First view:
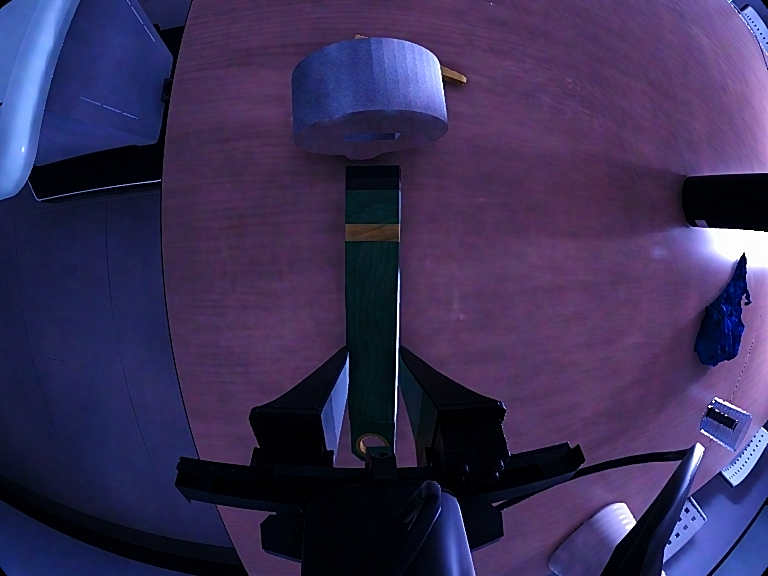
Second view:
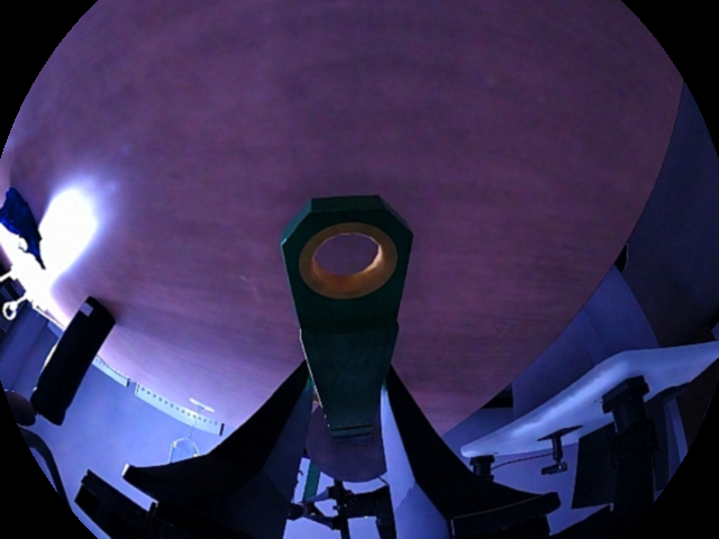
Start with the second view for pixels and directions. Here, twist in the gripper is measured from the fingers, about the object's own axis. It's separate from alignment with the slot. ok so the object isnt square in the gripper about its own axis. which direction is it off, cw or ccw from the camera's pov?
ccw
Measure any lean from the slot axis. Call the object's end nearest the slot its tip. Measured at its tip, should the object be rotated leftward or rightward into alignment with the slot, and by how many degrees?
Rightward, 6°
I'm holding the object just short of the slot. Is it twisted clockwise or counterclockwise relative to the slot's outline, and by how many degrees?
Counterclockwise, 16 degrees.
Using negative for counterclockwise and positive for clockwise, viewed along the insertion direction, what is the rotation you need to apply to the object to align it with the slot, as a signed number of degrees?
+16°
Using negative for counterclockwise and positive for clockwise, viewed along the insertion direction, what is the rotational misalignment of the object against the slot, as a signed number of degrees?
-16°
